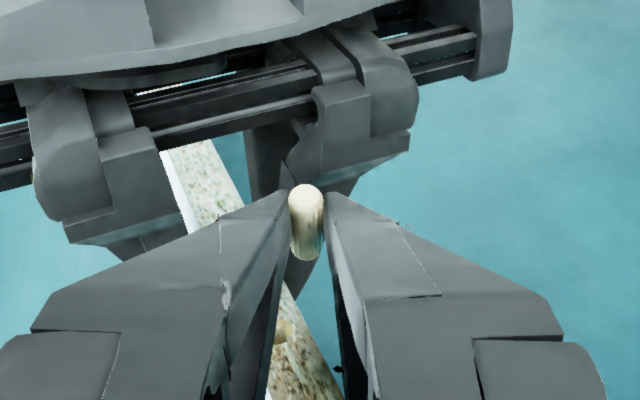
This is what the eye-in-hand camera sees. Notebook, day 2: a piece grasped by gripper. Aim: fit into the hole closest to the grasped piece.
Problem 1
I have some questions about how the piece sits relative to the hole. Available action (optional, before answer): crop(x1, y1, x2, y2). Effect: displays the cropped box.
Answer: crop(150, 80, 430, 360)
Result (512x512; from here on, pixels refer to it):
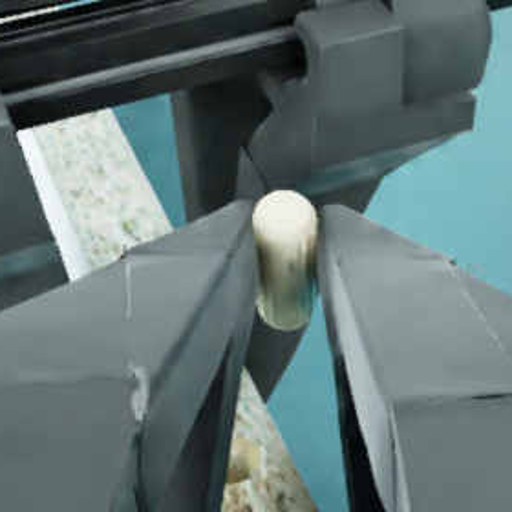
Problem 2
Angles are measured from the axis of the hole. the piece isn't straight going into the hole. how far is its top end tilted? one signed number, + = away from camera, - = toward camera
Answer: -15°
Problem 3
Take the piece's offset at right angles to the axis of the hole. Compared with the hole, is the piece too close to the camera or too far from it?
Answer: Too far
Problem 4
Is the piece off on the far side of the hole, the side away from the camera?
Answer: Yes
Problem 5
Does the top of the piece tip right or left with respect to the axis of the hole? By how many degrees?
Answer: 0 degrees
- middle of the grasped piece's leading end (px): (286, 311)
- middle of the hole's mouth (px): (232, 459)
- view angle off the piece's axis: 30 degrees
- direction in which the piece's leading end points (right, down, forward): [-0.01, 0.57, 0.82]
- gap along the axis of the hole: 15 mm
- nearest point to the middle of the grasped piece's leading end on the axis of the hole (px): (225, 383)
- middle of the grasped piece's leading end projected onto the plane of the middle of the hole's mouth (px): (289, 387)
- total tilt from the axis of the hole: 15 degrees
